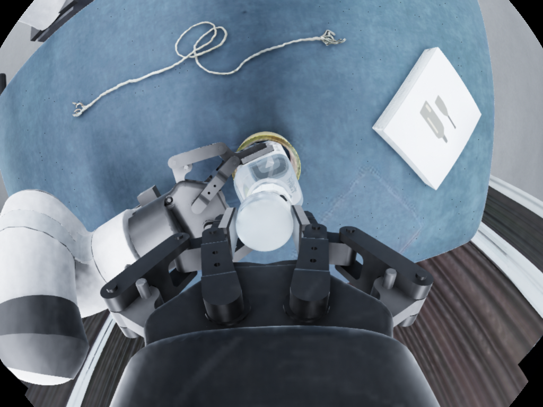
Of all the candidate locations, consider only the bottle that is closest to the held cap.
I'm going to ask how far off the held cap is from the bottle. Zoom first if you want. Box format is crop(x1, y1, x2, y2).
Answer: crop(230, 170, 330, 270)
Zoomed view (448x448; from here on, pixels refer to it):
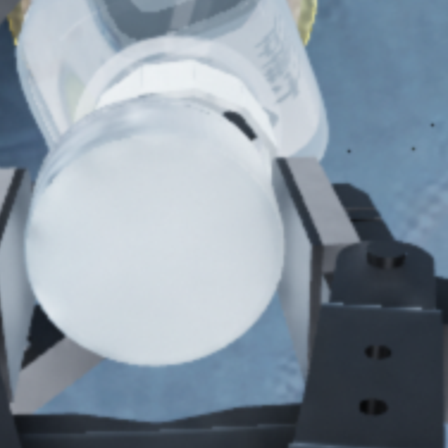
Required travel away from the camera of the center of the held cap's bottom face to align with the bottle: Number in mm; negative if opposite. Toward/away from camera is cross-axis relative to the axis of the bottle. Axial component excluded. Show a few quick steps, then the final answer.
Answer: Leading end at (153, 211), bottle at (180, 184)
Gap along the axis ≈ 3.1 mm
Pushed straight on, it lands at (153, 203)
Its miss has a component of 17.8 px away from the camera
Scale that way ≈ 5.26 px/mm
Offset = 17.8 / 5.26 = 3.4 mm
Answer: -3.4
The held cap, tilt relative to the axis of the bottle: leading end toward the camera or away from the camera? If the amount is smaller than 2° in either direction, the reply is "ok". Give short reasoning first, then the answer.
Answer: If it were straight, the held cap would be seen about 27° from end-on
It's seen about 23° from end-on
Its rear end leans 27 - 23 = 4° toward the camera, so its leading end points away from the camera
Answer: Away
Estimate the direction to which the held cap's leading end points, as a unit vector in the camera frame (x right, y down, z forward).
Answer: [-0.04, -0.33, 0.94]
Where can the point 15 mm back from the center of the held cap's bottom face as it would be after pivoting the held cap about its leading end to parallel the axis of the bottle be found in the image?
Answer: (153, 255)
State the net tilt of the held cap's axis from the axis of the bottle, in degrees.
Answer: 4°
